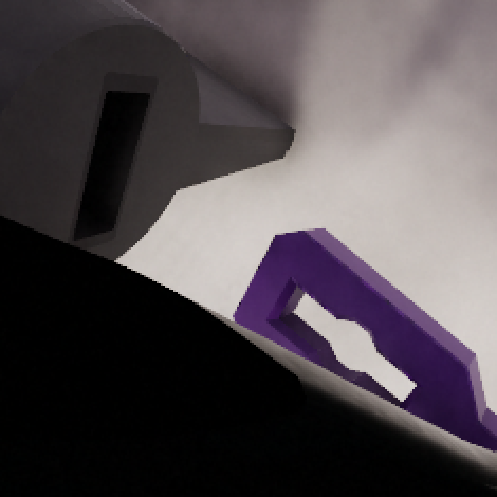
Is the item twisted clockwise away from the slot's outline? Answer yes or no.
Yes

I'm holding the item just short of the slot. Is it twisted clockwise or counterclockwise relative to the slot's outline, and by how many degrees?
Clockwise, 2 degrees.

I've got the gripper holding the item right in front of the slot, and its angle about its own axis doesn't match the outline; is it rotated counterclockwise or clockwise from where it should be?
It's rotated 2° clockwise from where it should be.

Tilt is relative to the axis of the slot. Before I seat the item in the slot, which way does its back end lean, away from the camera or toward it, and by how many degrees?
Toward the camera, by 9 degrees.

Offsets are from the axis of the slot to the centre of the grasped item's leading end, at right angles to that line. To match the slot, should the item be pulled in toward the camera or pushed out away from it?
Pushed out

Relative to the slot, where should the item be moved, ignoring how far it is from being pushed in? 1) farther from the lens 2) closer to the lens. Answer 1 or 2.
1

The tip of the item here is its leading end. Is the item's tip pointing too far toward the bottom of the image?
No
